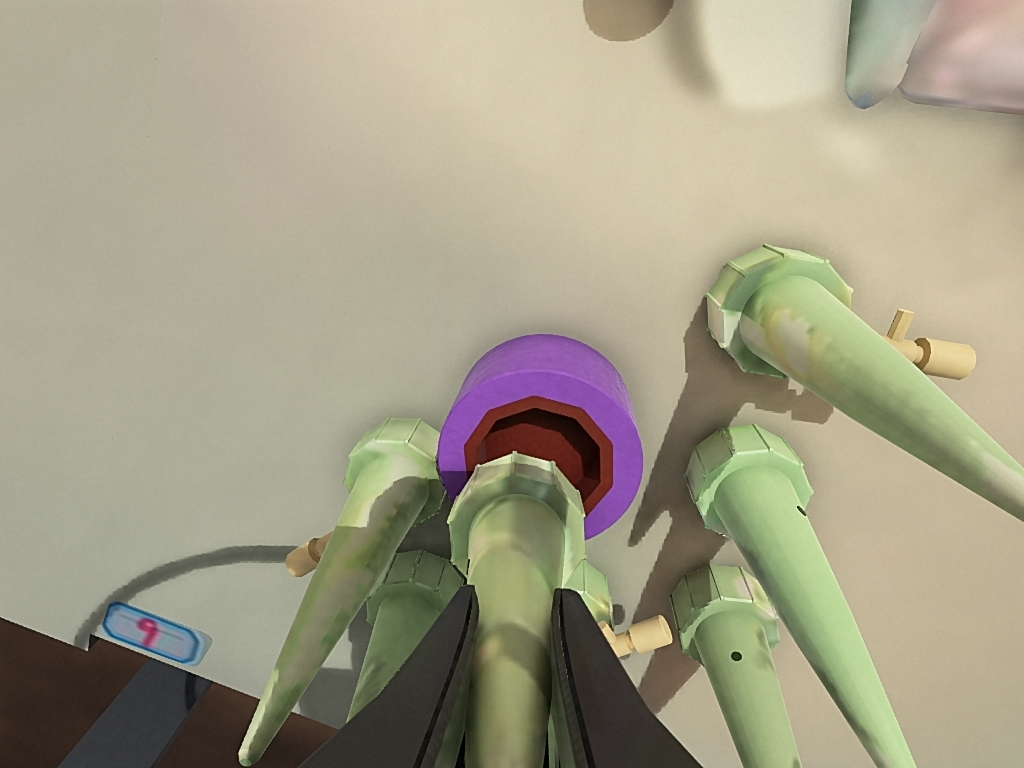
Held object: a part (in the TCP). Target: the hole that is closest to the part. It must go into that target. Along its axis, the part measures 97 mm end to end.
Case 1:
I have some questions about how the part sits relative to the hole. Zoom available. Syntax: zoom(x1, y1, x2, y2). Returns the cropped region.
zoom(230, 218, 780, 768)
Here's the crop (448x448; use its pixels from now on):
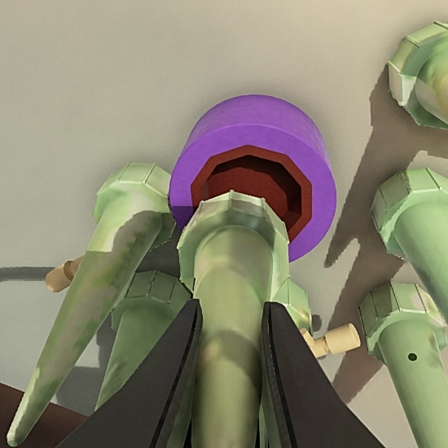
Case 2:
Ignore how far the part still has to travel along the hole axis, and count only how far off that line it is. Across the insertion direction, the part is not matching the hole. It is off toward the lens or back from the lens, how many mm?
Back from the lens, 8.9 mm.
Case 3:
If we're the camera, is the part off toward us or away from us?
away from us
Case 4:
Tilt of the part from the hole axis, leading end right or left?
left
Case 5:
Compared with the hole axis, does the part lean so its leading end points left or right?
left
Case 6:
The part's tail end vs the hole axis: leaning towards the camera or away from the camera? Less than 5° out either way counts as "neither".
towards
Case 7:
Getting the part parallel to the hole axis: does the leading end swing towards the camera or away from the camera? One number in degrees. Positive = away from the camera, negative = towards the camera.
-14
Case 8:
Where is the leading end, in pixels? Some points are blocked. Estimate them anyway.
(235, 240)
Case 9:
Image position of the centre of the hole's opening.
(251, 202)
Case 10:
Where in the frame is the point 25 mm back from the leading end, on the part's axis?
(233, 278)
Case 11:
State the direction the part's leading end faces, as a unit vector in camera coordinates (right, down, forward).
[0.03, -0.16, 0.99]
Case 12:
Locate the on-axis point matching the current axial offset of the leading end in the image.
(249, 217)
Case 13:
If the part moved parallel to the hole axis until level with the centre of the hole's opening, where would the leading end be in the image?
(237, 224)
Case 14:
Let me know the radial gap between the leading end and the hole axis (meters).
0.0096
